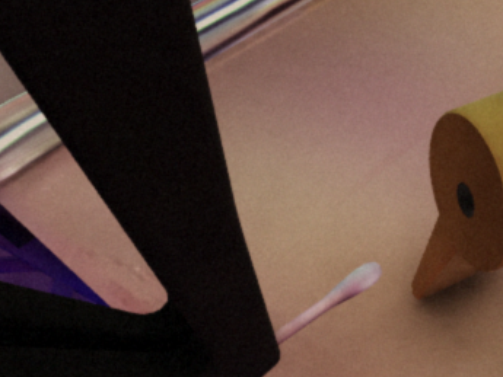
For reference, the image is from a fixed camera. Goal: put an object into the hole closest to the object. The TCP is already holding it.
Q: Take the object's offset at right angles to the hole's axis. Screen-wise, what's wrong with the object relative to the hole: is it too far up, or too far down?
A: It's too far down on the screen.

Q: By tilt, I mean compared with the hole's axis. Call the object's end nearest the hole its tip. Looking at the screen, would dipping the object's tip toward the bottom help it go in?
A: Yes

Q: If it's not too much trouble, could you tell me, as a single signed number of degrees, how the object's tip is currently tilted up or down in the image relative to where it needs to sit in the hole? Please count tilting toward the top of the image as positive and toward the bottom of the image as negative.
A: +10°

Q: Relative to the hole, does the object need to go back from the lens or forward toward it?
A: Forward toward the lens, 7.3 mm.

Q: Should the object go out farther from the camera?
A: No
